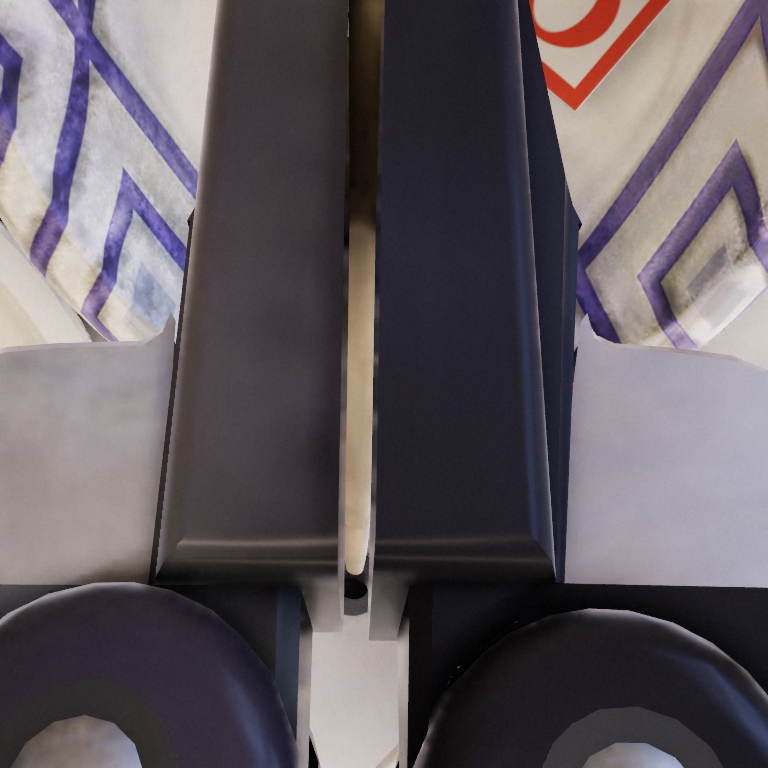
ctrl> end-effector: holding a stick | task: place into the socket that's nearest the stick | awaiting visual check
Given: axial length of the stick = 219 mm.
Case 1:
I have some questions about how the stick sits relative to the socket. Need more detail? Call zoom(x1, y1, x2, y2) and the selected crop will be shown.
zoom(310, 510, 410, 610)
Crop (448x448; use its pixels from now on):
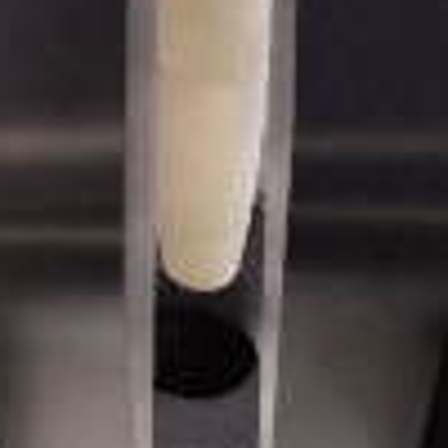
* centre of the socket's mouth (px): [191, 328]
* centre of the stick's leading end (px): [200, 260]
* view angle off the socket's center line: 9.5 degrees
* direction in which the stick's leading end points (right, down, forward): [-0.04, 0.37, 0.93]

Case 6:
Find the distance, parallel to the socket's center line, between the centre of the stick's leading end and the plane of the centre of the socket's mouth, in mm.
Can't tell exactly when looking along the axis: roughly 0 to 22 mm. A side view would help.
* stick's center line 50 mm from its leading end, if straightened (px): [209, 30]
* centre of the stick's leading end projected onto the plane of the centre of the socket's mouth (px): [199, 283]

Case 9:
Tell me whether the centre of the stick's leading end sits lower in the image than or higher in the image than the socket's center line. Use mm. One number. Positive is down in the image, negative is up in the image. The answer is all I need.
-2.4

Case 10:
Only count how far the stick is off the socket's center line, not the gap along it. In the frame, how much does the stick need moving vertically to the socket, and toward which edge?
2.4 mm, toward the bottom edge

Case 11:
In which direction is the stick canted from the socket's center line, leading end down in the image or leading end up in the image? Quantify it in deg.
up, 0.7 degrees
